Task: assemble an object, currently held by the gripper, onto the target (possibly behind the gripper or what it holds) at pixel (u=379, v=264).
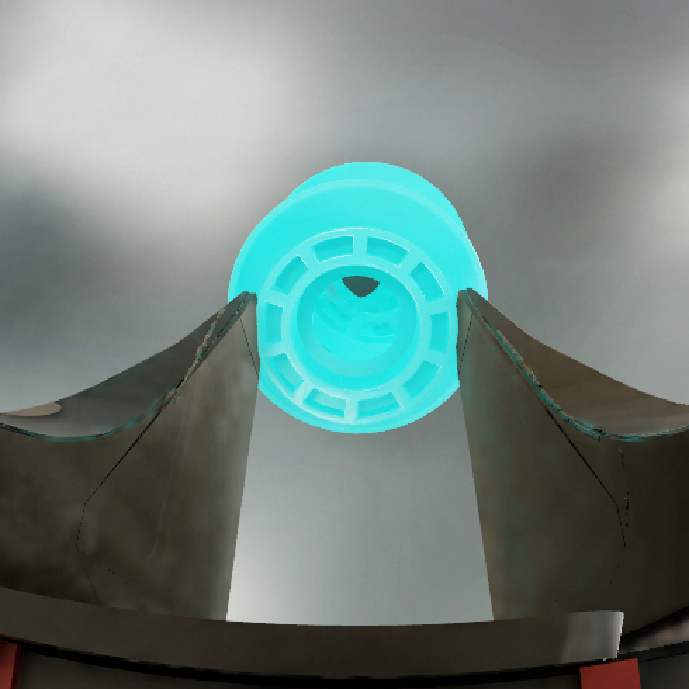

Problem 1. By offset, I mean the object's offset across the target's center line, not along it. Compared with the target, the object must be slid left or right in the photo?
Right
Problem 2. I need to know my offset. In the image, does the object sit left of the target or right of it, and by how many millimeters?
Left of it, 7.0 mm
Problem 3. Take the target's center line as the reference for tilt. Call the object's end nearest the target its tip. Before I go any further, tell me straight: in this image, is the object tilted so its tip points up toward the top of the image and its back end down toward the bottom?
Yes
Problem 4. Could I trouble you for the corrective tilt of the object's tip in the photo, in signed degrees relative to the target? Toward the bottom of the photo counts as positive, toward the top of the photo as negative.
+8°
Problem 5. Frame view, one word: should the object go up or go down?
up
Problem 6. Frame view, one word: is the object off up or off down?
down
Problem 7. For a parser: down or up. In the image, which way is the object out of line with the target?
down
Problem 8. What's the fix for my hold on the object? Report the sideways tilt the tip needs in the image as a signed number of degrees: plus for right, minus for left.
-7°
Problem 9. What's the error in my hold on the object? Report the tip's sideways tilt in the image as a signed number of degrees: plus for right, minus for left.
7°
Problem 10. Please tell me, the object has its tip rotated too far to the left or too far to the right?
Too far to the right.
